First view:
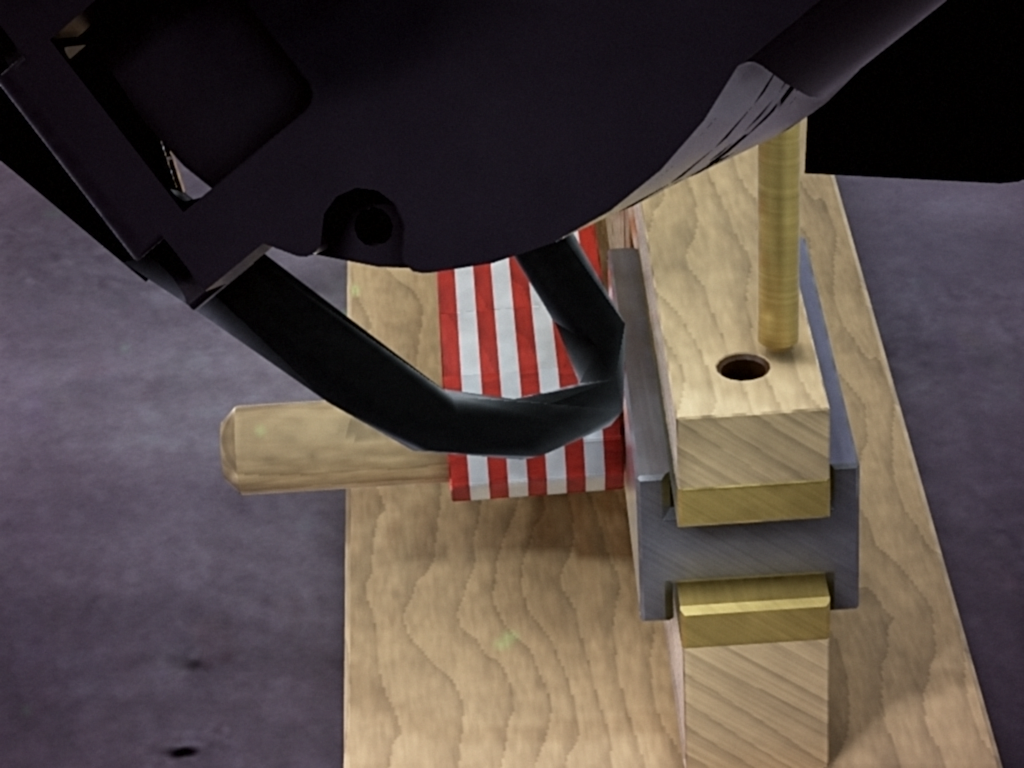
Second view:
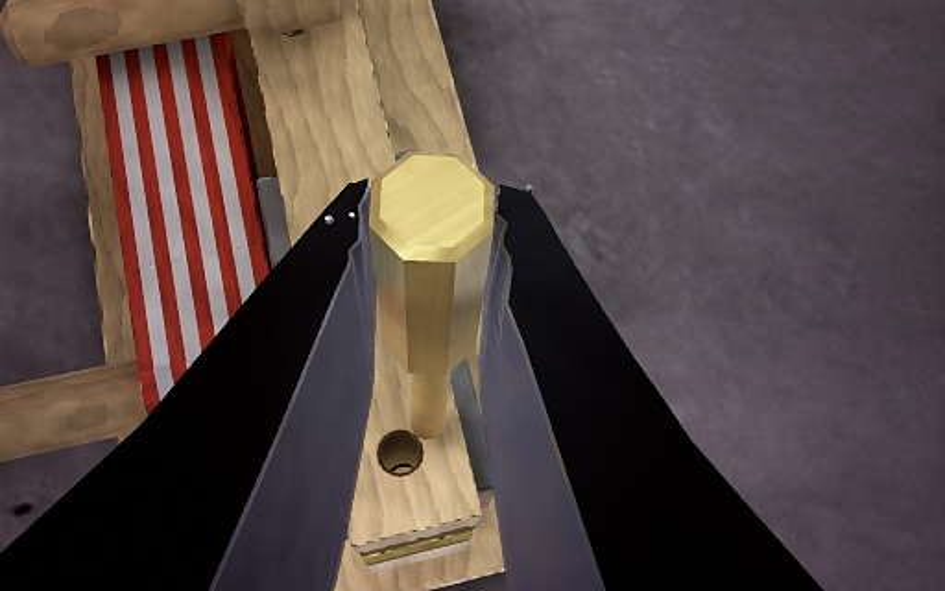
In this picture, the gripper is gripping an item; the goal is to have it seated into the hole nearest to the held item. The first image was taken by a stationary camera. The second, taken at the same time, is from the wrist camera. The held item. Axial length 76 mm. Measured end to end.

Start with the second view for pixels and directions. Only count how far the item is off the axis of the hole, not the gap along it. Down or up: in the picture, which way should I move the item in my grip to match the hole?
down
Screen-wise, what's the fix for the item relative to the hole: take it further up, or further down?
Take it further down on the screen.
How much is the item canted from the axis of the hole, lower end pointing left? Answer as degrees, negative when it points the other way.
0.2
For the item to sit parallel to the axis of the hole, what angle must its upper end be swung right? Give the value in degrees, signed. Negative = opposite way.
-0.2
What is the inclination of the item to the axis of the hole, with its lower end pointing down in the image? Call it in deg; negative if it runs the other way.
3.4
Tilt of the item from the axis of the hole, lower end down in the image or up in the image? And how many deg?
Down, 3.4°
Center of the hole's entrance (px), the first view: (743, 366)
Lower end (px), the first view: (777, 347)
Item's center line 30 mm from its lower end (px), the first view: (778, 158)
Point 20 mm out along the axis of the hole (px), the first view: (741, 245)
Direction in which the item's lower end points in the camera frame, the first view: [0.03, 0.88, 0.47]
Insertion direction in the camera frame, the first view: [0.05, 0.85, 0.52]
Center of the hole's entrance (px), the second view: (400, 452)
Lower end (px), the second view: (427, 424)
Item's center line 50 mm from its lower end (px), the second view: (430, 308)
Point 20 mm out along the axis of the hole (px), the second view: (396, 427)
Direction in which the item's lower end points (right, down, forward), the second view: [-0.05, 0.40, 0.92]
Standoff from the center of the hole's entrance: 0.8 mm
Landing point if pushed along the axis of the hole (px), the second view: (427, 425)
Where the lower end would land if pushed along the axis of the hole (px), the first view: (777, 351)
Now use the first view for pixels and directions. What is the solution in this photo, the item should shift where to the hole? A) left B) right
A
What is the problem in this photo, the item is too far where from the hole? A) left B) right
B
